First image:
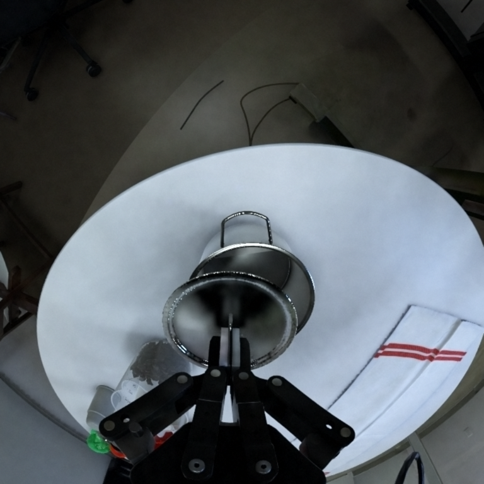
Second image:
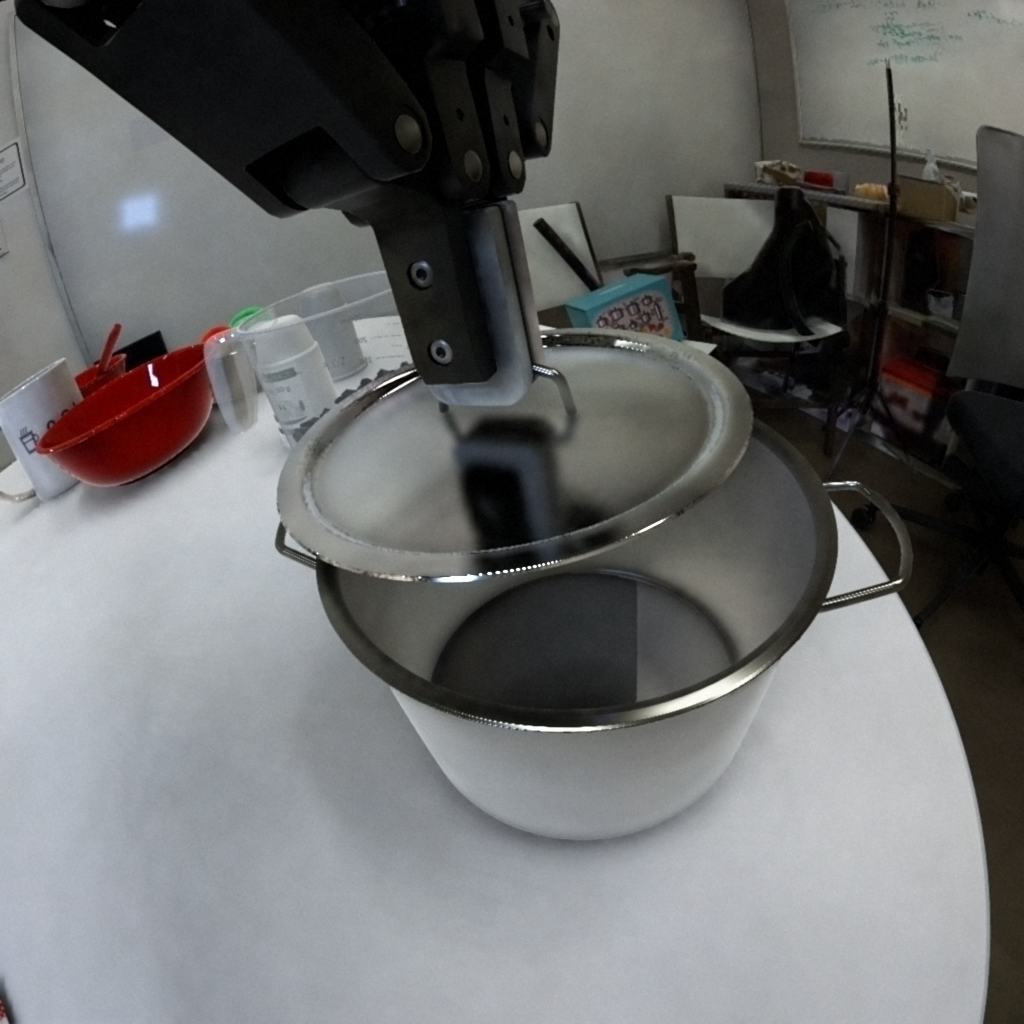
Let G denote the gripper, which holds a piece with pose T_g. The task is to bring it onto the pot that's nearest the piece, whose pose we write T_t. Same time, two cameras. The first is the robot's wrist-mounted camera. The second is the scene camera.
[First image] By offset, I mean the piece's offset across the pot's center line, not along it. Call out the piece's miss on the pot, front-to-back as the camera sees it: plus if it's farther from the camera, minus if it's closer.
+16.8 mm

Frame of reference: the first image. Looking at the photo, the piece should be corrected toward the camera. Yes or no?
Yes

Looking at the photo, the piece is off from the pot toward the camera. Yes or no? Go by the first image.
No

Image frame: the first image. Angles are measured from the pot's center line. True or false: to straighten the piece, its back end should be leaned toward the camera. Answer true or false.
true

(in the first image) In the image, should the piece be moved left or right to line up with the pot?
Right

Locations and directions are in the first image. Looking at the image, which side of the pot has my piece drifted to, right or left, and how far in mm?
Left, 15.8 mm

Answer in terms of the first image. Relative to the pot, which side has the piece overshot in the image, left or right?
Left
